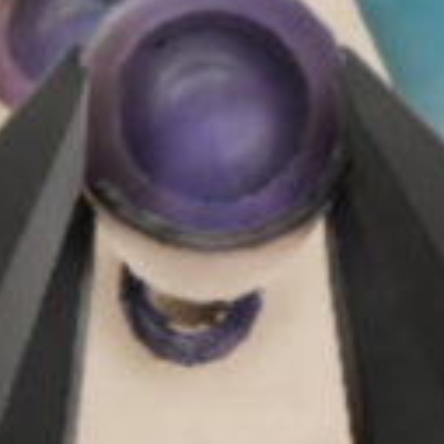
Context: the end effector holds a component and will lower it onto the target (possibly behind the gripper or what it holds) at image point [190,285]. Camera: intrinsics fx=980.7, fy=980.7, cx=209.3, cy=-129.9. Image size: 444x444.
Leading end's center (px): (206, 185)
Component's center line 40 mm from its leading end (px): (211, 111)
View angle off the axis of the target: 1 deg
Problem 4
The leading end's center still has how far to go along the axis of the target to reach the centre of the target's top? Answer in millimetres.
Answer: Can't tell exactly from nearly end-on: probably 18 to 37 mm. A side view would settle it.
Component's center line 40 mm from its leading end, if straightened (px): (203, 153)
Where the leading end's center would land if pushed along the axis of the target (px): (208, 201)
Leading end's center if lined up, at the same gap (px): (184, 288)
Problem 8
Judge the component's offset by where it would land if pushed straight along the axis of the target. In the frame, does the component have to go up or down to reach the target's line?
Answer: It has to go down in the frame.
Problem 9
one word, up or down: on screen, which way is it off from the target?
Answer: up
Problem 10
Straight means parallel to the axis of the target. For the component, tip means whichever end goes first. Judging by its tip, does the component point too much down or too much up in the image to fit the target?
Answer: down
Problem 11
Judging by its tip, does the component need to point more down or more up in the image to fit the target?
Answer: up
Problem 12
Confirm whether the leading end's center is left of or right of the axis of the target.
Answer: Right
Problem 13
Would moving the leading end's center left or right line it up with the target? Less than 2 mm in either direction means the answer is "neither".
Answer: Left
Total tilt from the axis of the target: 6 deg
